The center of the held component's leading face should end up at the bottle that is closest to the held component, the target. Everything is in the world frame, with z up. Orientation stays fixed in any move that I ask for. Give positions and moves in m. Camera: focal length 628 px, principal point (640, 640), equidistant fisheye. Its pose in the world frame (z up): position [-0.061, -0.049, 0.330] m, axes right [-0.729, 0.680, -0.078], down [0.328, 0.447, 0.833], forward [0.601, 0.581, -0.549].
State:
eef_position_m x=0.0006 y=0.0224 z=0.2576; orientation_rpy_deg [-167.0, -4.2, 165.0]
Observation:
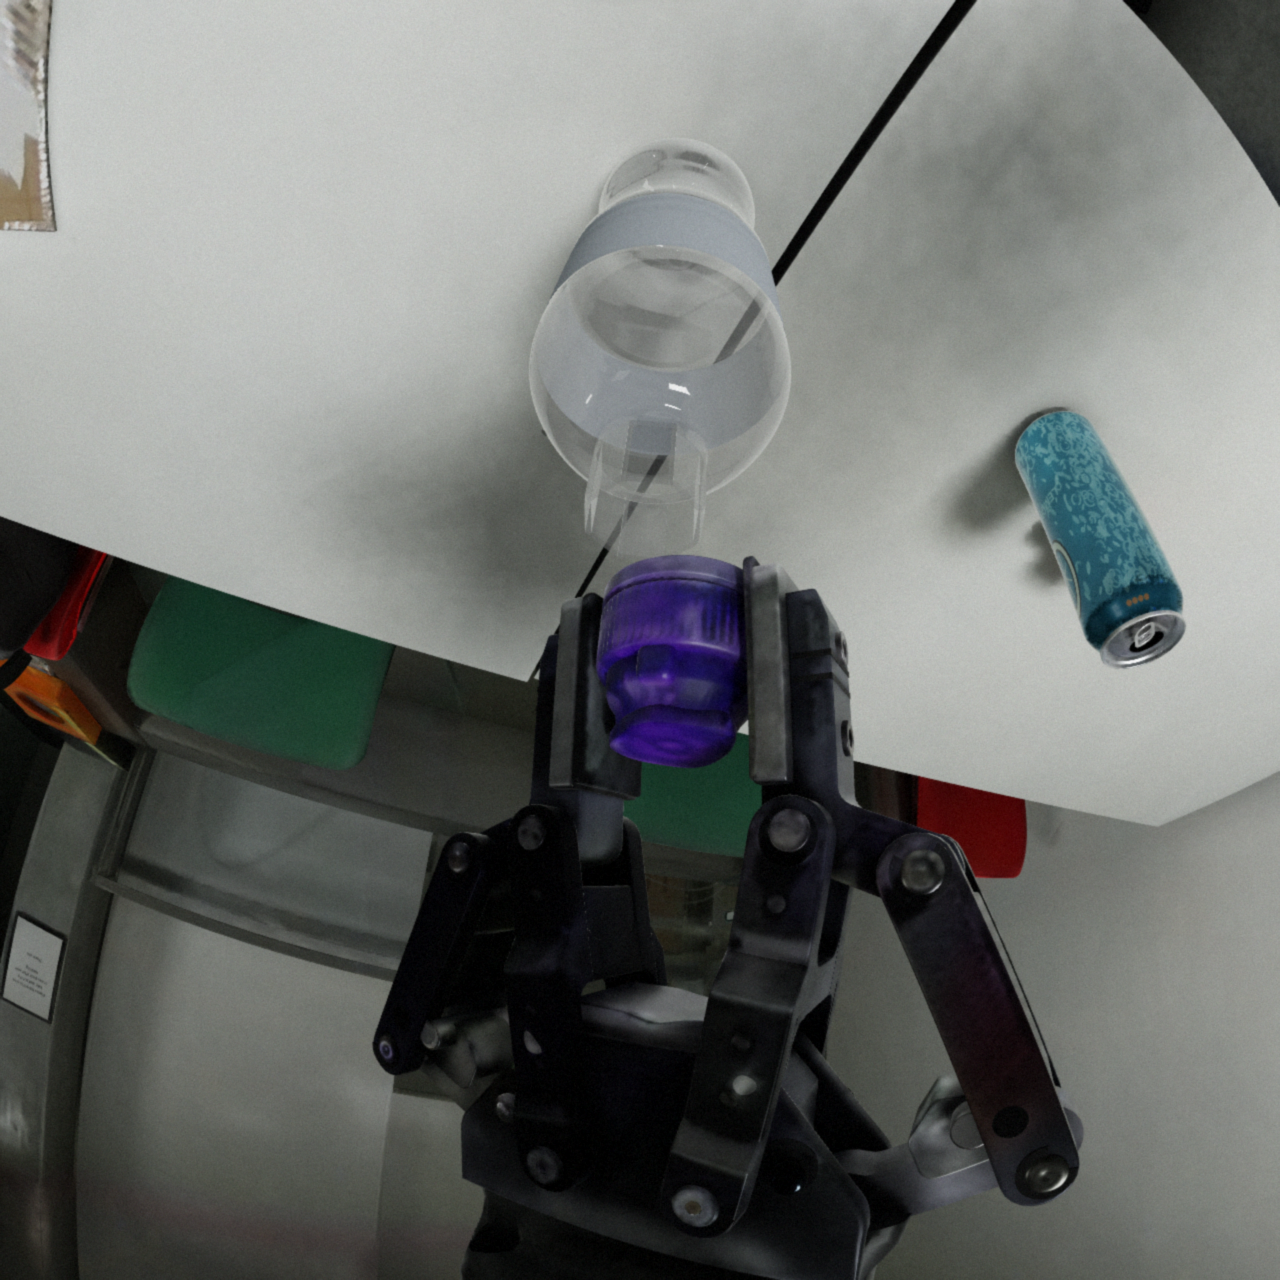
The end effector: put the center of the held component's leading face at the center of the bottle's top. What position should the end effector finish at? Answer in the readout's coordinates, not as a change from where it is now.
x=0.0088 y=0.0158 z=0.2360
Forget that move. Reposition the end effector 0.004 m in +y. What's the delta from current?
x=0.0000 y=0.0040 z=0.0000
